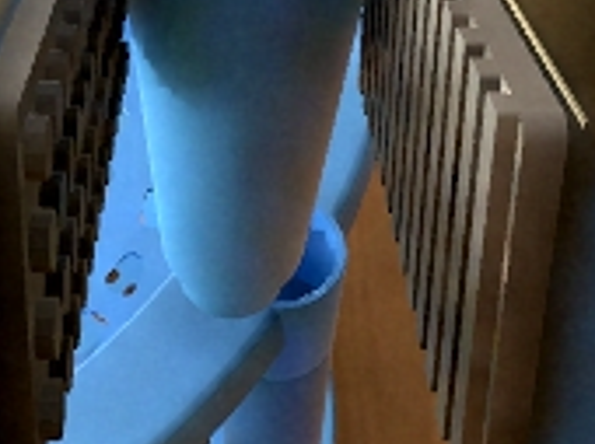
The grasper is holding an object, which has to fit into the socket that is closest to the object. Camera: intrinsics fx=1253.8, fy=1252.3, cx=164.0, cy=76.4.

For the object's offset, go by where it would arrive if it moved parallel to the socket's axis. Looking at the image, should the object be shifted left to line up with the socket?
No

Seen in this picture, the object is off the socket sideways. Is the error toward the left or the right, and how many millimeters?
Toward the left, 8 mm

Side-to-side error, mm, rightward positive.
-8 mm

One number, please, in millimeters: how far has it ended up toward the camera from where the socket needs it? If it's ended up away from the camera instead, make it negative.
+8 mm

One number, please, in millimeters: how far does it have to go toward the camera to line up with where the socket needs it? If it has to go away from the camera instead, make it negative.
-8 mm

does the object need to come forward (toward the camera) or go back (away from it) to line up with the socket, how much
back, 8 mm

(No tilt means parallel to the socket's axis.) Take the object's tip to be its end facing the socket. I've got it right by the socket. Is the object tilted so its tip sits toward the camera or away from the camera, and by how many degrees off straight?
Tip away from the camera, 13°

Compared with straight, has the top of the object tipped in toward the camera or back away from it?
It has tipped 13 degrees in toward the camera.

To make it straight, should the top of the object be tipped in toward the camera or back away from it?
It should be tipped 13 degrees back away from the camera.

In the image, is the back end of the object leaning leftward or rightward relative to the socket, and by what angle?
Rightward, 2°
